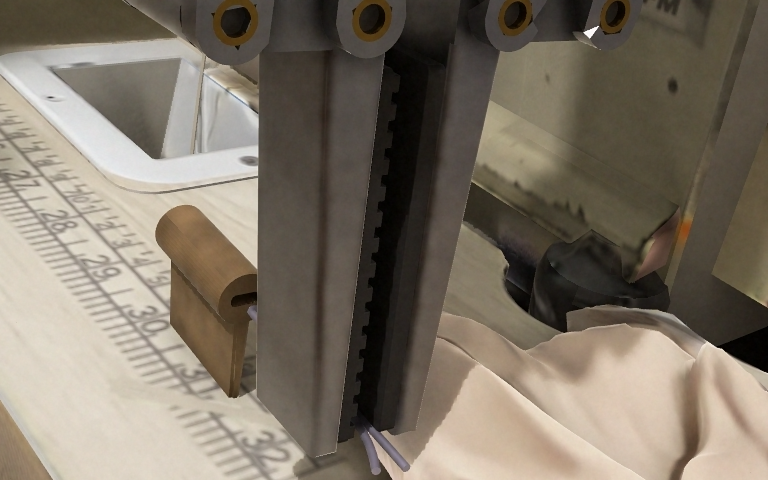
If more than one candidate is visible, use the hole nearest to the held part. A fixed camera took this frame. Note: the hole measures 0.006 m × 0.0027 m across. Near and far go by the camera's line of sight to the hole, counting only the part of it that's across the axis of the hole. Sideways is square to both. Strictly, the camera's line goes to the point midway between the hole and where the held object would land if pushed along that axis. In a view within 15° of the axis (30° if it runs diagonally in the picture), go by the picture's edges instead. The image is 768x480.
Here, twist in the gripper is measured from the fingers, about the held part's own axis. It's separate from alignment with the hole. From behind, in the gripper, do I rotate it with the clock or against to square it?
against
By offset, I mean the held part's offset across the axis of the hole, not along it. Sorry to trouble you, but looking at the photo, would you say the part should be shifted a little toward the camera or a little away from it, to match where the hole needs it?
away
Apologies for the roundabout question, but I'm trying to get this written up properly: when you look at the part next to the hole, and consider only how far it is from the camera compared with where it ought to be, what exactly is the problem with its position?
It's too close to the camera
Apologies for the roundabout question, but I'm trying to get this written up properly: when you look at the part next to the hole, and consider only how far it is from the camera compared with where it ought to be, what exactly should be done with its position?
Move it farther from the camera
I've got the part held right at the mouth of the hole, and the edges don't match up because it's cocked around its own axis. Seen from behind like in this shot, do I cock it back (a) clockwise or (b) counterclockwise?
b
